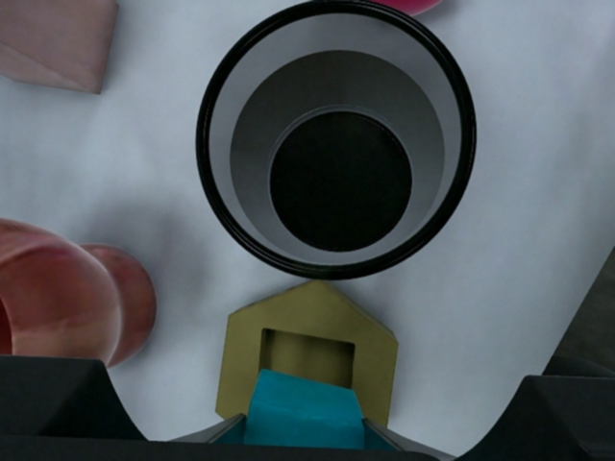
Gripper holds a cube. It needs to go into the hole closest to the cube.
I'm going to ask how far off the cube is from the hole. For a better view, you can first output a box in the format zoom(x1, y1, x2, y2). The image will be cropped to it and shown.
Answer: zoom(150, 221, 390, 461)
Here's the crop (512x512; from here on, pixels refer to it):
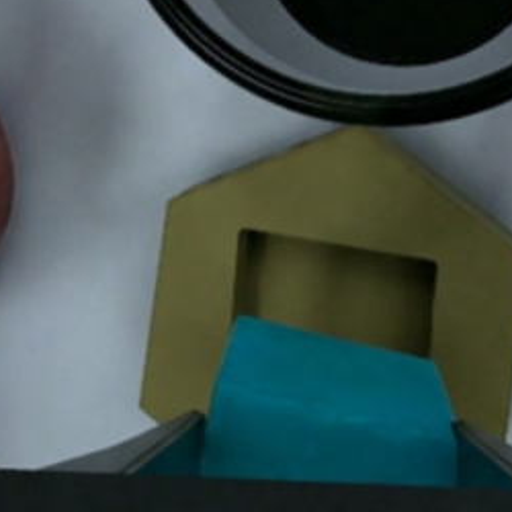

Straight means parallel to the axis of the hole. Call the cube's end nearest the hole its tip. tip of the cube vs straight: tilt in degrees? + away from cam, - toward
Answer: +4°

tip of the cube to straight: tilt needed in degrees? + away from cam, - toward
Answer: -4°

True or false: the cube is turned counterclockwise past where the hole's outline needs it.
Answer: False

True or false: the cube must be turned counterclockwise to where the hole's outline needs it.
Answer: True

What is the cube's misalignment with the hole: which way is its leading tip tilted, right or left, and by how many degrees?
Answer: Left, 8 degrees

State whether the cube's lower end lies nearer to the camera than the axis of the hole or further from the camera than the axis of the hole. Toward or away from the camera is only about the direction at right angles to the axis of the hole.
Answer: further
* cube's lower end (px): [319, 429]
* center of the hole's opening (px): [329, 336]
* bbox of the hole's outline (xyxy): [215, 227, 446, 449]
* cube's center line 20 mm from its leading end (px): [320, 476]
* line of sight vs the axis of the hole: 21°
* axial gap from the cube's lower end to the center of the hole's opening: 20 mm
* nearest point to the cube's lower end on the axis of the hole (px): [317, 370]
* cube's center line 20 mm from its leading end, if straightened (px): [305, 478]
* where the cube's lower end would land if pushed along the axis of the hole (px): [330, 389]
